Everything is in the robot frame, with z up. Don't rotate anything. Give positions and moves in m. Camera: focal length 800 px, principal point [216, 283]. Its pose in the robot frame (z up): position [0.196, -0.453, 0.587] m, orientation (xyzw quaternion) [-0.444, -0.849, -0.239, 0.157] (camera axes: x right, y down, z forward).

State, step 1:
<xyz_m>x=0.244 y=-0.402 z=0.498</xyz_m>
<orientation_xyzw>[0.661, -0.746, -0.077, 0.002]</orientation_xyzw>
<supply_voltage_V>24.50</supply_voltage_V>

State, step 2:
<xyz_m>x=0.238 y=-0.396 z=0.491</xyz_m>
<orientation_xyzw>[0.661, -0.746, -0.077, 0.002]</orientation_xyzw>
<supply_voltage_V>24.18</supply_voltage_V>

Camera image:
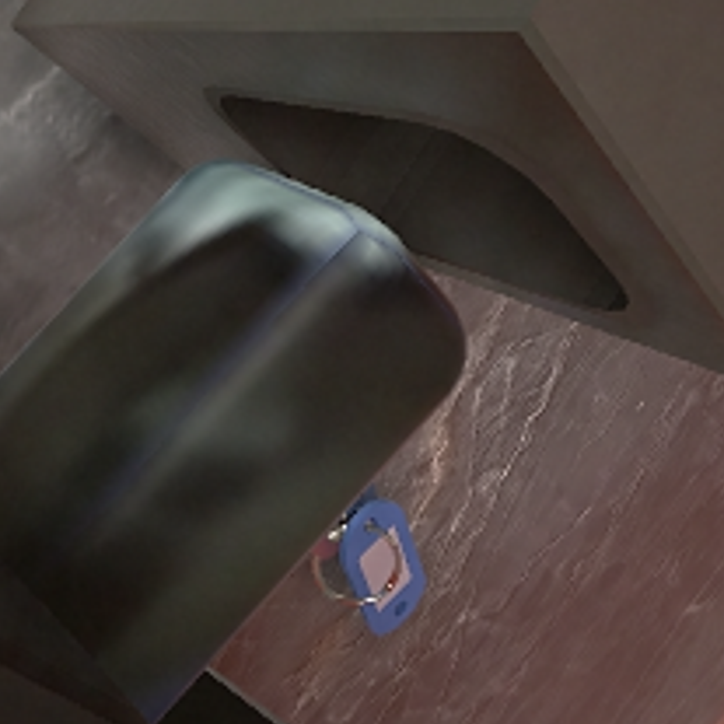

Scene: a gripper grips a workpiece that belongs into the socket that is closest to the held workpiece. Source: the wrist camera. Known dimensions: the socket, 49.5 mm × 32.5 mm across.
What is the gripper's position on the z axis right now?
0.491 m

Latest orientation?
[0.661, -0.746, -0.077, 0.002]

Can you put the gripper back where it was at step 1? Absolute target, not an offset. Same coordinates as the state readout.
x=0.244 y=-0.402 z=0.498
